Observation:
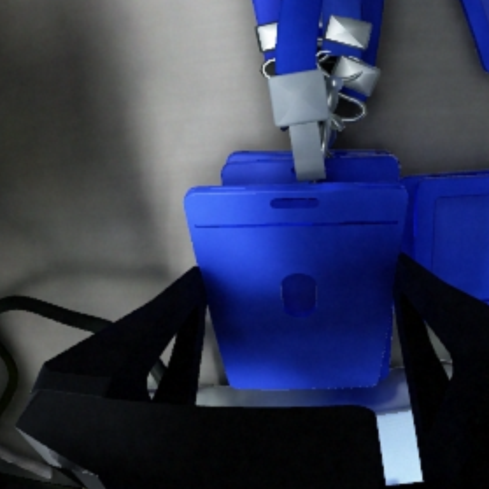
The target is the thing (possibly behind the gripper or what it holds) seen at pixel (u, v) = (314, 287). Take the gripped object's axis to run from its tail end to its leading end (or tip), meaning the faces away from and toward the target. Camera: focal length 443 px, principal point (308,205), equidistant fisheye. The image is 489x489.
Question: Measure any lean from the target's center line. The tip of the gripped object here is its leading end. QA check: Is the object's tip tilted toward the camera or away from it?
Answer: The tip is tilted 17° toward the camera.

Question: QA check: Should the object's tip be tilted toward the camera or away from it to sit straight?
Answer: The tip should be tilted 17° away from the camera.

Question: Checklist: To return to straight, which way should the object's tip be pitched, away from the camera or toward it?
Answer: The tip should be pitched 17° away from the camera.

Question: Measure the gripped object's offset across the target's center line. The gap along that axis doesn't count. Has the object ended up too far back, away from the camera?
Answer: No

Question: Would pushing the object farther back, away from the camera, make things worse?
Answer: No

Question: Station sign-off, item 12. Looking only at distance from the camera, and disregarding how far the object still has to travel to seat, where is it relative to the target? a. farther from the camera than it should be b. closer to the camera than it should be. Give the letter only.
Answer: b

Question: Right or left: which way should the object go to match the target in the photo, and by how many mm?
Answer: Right, 6 mm

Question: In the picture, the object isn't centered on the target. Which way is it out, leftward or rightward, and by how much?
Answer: Leftward, 6 mm
